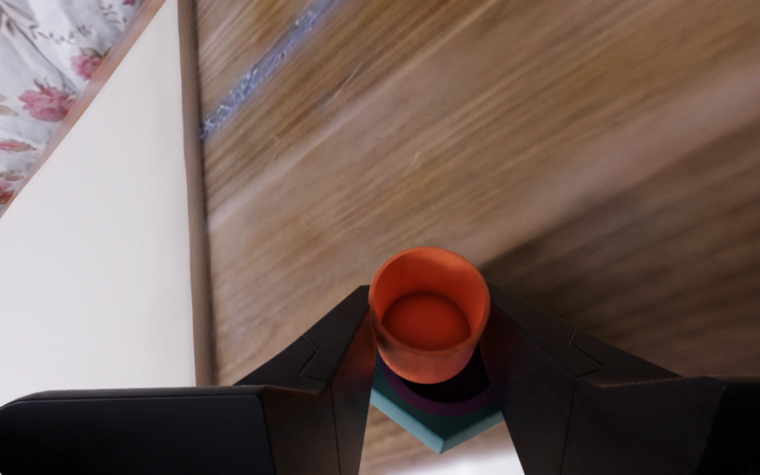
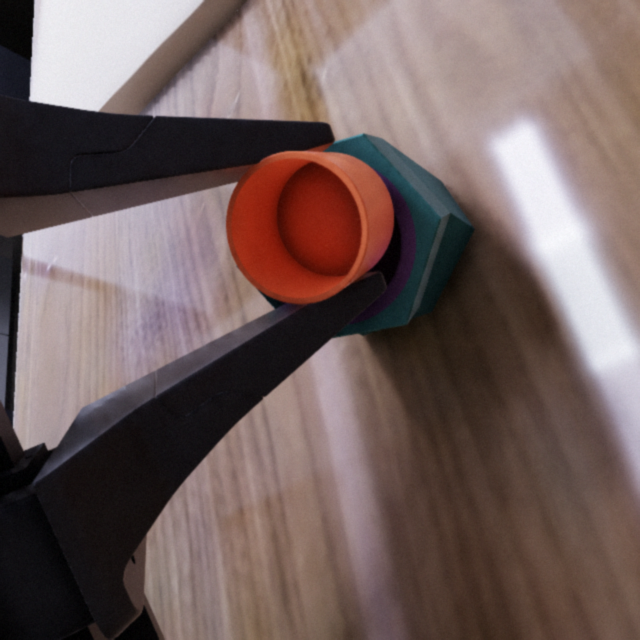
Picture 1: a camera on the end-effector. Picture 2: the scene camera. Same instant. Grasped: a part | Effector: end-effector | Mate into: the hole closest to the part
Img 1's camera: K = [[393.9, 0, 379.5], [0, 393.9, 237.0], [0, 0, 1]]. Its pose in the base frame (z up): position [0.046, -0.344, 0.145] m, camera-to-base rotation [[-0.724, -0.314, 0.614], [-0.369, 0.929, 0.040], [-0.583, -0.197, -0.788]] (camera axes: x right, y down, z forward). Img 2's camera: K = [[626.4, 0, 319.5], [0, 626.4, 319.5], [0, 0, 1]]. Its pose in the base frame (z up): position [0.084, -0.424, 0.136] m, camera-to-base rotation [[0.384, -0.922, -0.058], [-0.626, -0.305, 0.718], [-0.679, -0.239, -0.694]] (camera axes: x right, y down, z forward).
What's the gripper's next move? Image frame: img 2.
Move the part 5.5 mm down in the image and 2.5 mm farther from the camera. Then guide it straight in.
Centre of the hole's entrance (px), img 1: [443, 344]
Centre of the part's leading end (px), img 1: [424, 334]
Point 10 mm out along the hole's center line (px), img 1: [446, 330]
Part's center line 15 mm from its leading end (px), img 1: [426, 313]
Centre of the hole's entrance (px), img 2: [332, 243]
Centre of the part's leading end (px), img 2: [333, 217]
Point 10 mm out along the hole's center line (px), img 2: [319, 248]
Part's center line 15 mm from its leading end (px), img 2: [311, 224]
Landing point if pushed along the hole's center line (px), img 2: [335, 217]
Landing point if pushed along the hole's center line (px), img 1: [424, 336]
